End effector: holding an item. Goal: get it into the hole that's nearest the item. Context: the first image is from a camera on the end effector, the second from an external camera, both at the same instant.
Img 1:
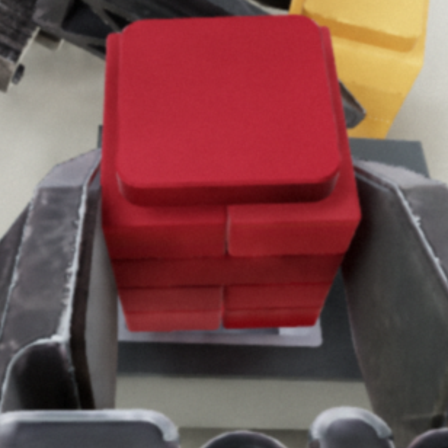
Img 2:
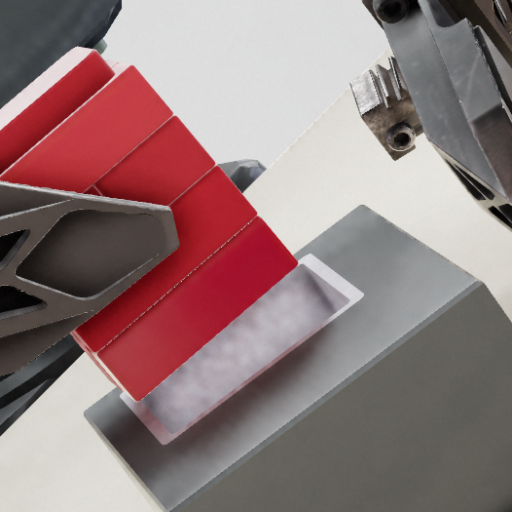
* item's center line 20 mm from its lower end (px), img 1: [219, 189]
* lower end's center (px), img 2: [203, 324]
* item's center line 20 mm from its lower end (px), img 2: [118, 223]
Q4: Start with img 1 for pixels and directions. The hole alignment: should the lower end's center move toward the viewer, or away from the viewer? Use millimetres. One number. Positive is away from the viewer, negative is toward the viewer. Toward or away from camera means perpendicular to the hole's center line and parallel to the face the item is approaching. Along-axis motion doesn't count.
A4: 2.4
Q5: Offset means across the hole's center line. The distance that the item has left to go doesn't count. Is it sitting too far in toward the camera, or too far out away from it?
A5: Too far in toward the camera
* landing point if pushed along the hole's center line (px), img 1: [212, 262]
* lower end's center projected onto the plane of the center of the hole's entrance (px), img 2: [225, 355]
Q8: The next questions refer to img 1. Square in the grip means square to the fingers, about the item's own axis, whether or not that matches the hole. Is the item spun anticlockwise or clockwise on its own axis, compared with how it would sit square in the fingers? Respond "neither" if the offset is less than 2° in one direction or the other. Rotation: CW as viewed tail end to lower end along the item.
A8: neither
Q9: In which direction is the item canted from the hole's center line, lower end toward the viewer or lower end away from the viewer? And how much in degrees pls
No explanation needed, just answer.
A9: 5.2° away
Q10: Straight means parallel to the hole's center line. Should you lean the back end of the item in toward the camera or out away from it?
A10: away
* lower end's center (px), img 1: [217, 246]
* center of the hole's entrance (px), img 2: [238, 346]
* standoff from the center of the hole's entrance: 6.0 mm
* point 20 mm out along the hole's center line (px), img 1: [229, 192]
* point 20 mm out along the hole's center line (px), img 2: [163, 242]
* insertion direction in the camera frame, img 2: [0.56, 0.78, 0.26]
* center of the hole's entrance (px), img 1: [214, 251]
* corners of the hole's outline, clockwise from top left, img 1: [130, 177], [292, 184], [310, 335], [123, 330]
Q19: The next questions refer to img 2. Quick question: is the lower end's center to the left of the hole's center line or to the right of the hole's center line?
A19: left
